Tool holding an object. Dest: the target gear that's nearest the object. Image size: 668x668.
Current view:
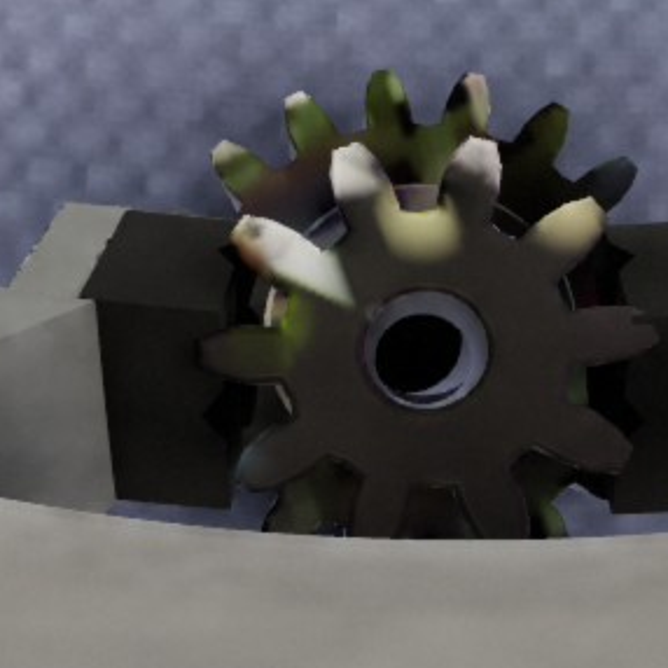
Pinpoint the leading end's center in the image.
(422, 359)
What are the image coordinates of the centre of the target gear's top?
(423, 330)
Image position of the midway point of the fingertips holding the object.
(425, 293)
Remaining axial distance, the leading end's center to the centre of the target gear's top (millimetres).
Unclear when looking along the axis: probably 0 to 7 mm. A side view would help.
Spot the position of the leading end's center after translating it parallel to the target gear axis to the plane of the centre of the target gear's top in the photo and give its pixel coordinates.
(420, 359)
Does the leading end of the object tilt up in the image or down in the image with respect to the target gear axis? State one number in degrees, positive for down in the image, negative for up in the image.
0
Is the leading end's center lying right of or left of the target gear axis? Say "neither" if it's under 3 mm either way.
neither
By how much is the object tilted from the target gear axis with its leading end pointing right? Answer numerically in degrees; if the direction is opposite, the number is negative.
+4
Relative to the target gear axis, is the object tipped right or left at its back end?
left
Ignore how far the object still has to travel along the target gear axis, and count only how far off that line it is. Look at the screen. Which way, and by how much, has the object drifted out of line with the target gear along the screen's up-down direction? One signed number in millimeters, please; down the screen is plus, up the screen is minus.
+3 mm
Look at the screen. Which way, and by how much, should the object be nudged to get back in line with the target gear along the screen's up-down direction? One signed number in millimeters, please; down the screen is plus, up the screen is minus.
-3 mm
